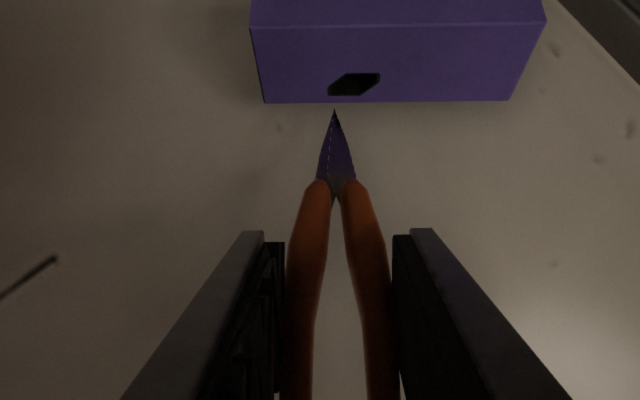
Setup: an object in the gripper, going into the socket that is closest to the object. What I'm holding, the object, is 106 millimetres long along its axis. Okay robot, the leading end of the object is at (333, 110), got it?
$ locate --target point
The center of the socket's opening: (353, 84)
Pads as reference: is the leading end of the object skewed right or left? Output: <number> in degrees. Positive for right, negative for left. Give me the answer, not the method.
0
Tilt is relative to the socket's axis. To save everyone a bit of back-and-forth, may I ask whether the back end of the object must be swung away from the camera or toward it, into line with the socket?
Away
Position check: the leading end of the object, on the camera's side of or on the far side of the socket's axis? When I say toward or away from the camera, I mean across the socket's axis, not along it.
Far side
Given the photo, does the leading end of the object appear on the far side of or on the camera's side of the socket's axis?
Far side
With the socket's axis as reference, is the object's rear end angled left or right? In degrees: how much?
1° right
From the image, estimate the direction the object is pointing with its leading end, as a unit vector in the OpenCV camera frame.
[0.00, -0.75, 0.66]
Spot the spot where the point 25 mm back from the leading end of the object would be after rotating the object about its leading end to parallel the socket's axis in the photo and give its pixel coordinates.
(334, 200)
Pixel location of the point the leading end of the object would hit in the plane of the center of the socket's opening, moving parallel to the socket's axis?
(333, 99)
